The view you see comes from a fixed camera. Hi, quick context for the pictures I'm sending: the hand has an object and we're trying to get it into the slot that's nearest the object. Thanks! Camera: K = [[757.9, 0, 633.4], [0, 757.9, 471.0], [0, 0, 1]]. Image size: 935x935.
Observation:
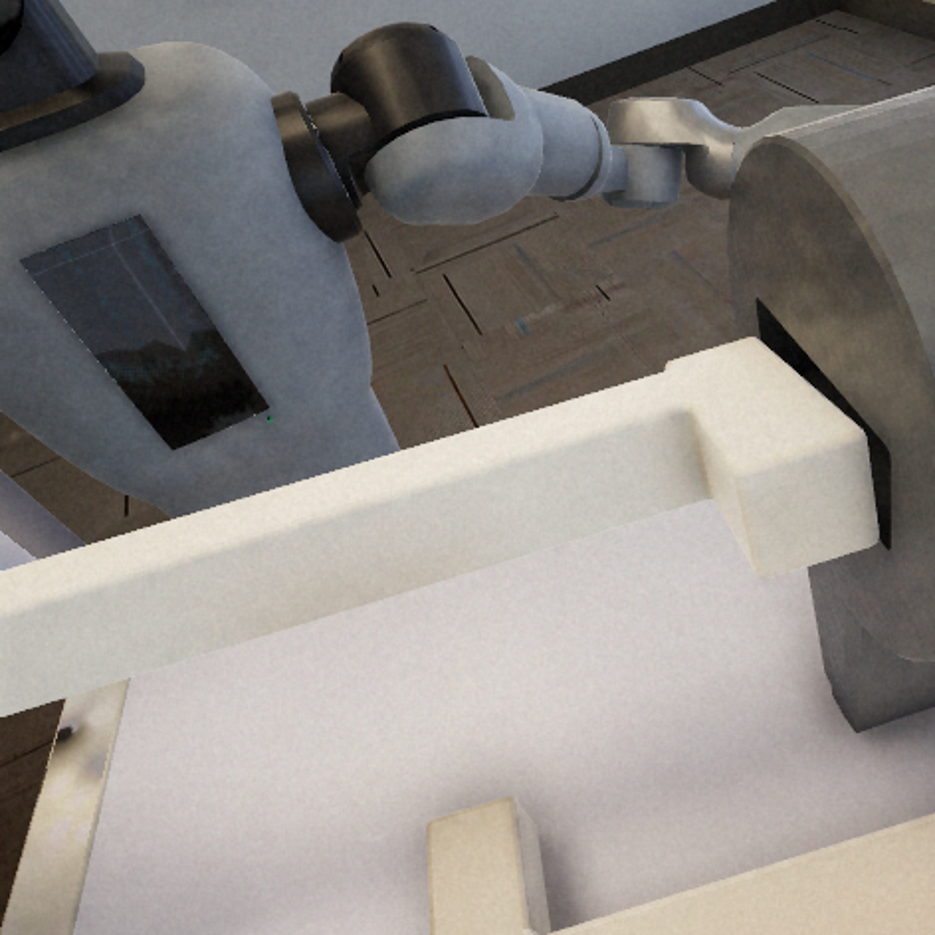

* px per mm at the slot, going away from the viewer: 2.1
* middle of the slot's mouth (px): [815, 409]

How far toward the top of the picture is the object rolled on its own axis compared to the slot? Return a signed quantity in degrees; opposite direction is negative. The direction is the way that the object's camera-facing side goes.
+12

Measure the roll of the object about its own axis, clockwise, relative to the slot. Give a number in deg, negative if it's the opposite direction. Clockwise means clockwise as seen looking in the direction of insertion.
-12
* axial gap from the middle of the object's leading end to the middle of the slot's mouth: 0.07 cm
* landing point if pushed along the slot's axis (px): [815, 422]

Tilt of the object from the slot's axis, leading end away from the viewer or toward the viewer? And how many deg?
1 deg toward

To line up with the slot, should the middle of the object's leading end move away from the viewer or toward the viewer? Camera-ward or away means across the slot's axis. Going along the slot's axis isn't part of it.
toward
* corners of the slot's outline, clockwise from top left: [754, 293], [890, 451], [890, 554], [765, 382]

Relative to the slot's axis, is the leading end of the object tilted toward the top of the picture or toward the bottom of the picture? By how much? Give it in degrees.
1 deg down

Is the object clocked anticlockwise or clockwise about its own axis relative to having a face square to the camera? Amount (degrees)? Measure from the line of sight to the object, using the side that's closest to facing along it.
27 deg clockwise
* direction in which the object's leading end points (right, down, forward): [0.96, -0.29, 0.03]
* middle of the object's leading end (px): [811, 424]
